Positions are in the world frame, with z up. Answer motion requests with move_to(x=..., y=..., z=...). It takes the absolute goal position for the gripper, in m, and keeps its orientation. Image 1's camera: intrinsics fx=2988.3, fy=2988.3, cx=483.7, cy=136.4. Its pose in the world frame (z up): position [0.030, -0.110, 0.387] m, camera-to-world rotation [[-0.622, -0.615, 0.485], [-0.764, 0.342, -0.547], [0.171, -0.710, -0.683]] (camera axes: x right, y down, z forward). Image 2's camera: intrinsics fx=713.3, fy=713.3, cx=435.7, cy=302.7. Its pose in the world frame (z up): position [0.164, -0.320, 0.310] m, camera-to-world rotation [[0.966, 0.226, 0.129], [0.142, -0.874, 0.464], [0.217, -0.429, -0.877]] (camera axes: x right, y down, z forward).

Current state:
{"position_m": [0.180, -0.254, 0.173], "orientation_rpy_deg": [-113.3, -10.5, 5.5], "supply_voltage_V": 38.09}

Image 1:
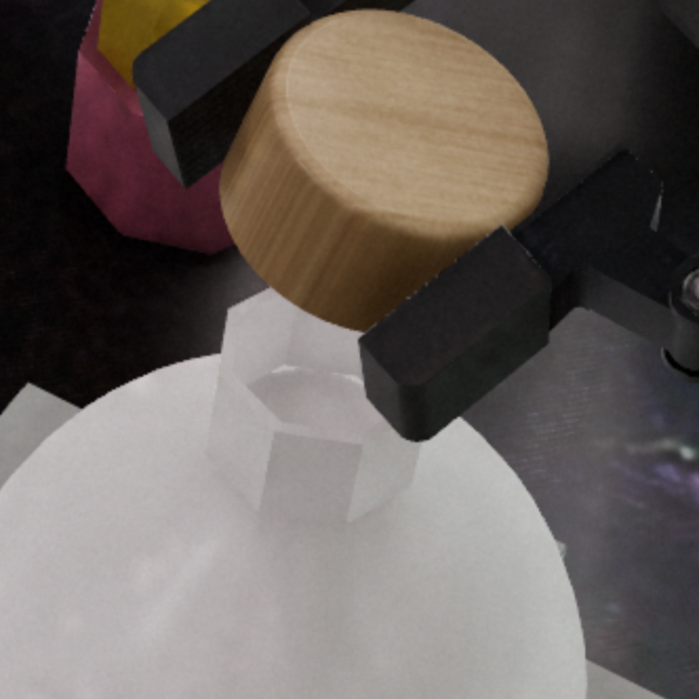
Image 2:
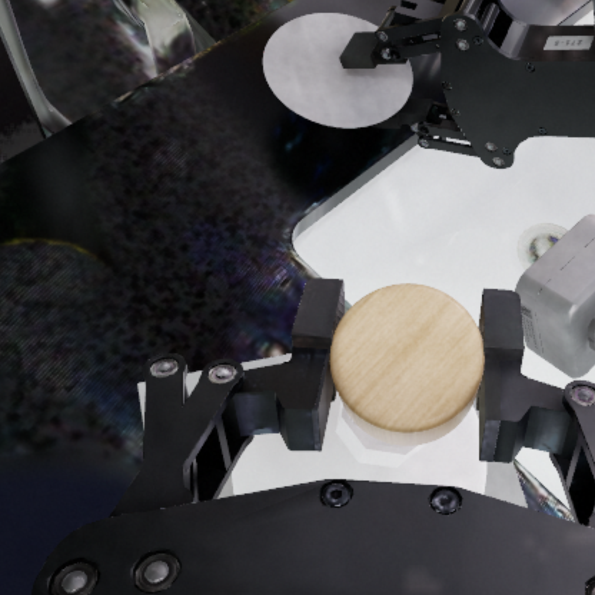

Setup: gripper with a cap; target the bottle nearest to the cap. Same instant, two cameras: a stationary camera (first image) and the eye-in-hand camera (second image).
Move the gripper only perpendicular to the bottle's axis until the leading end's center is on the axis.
move_to(x=0.180, y=-0.254, z=0.173)
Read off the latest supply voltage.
38.09 V
